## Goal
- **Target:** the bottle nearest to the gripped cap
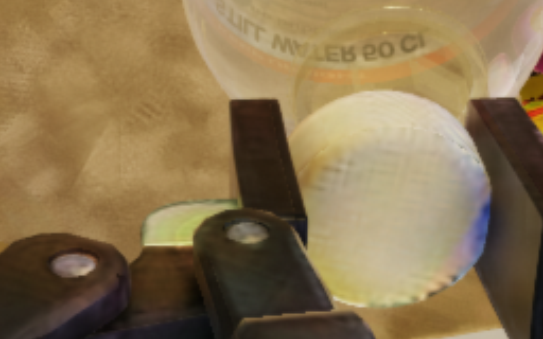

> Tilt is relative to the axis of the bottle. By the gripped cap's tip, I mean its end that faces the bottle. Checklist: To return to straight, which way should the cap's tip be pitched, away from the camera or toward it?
The tip should be pitched 12.4° toward the camera.
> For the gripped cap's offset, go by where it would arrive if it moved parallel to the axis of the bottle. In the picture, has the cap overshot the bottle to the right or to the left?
It has overshot to the left.
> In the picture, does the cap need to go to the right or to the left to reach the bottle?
It needs to go to the right.
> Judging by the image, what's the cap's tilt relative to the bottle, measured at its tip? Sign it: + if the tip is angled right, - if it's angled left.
-5.3°
